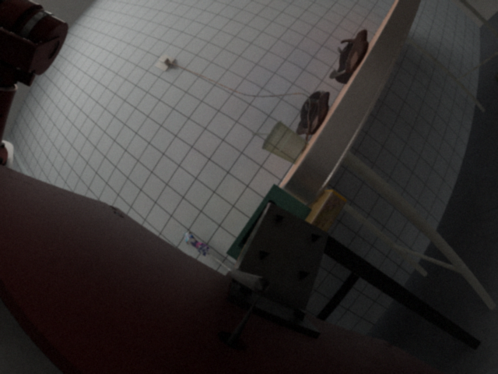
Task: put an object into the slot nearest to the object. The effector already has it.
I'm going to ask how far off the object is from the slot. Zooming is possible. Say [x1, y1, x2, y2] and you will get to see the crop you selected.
[210, 160, 310, 260]
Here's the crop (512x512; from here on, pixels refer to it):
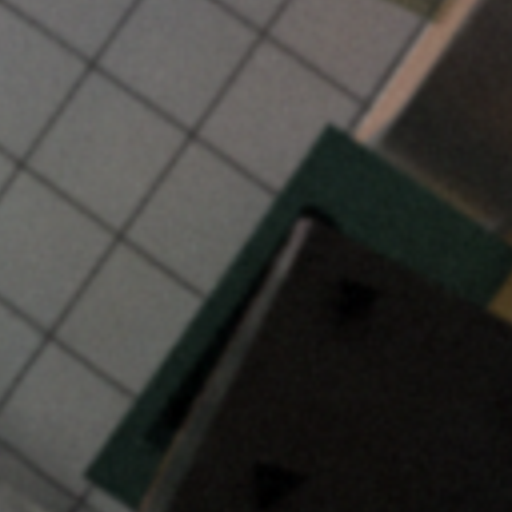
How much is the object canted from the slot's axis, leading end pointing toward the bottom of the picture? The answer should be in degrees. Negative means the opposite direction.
-11
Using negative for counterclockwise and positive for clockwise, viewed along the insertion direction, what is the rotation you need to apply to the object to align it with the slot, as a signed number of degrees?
+6°
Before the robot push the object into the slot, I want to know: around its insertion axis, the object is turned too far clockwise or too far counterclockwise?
Too far counterclockwise
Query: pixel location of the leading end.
(249, 351)
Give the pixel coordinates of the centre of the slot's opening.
(243, 335)
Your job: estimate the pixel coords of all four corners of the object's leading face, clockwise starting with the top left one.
(291, 230), (331, 251), (209, 463), (171, 444)
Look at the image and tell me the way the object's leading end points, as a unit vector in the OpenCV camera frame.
[0.15, -0.14, 0.98]
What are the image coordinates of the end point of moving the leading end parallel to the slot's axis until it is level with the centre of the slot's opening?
(253, 337)
